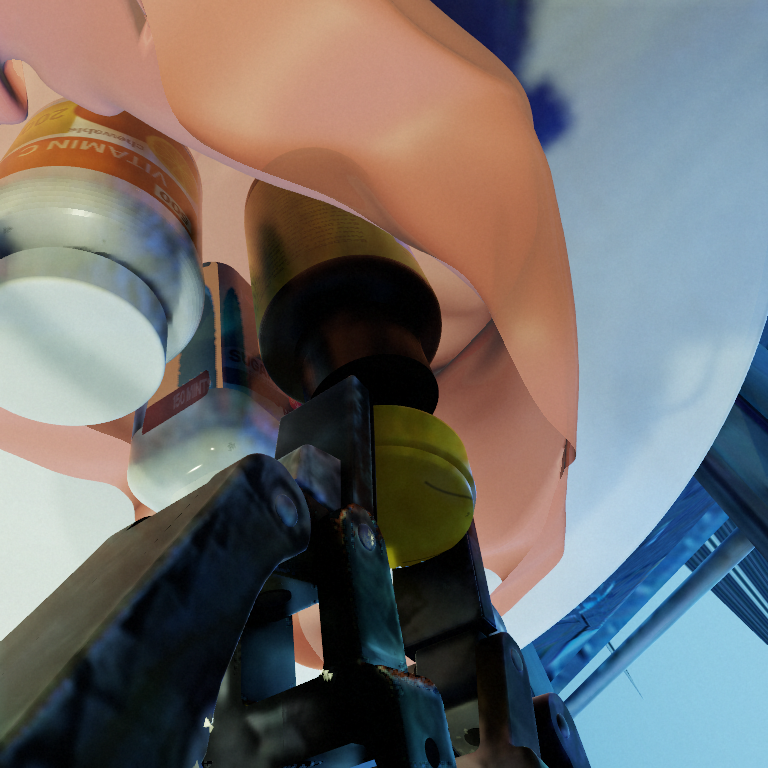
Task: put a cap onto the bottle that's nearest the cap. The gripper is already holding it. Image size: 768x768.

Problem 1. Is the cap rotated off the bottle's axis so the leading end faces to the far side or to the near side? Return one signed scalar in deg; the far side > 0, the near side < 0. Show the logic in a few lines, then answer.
Leading end at (383, 468)
10 mm back along its center line: (385, 501)
If it were straight, that would be at (394, 502)
The difference has a component of 2.8 px to the near side
At about 2.6 px/mm, that's 2.8 / 2.6 = 1.1 mm
Its back end leans asin(1.1 / 10) = 6° that way, so its leading end points to the far side
Answer: 6

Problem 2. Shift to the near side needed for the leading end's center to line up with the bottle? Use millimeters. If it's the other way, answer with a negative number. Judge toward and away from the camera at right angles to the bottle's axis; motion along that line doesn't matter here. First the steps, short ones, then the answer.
Leading end at (383, 468), bottle at (374, 406)
Gap along the axis ≈ 9.1 mm
Pushed straight on, it lands at (375, 441)
Its miss has a component of 33.2 px to the far side
Scale that way ≈ 2.8 px/mm
Offset = 33.2 / 2.8 = 11.9 mm
Answer: 11.9

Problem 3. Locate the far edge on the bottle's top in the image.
(387, 448)

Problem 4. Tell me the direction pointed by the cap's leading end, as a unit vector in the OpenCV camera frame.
[-0.03, -0.62, 0.79]

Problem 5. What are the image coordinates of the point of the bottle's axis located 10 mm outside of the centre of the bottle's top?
(384, 437)

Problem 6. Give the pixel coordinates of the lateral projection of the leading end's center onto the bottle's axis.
(383, 434)
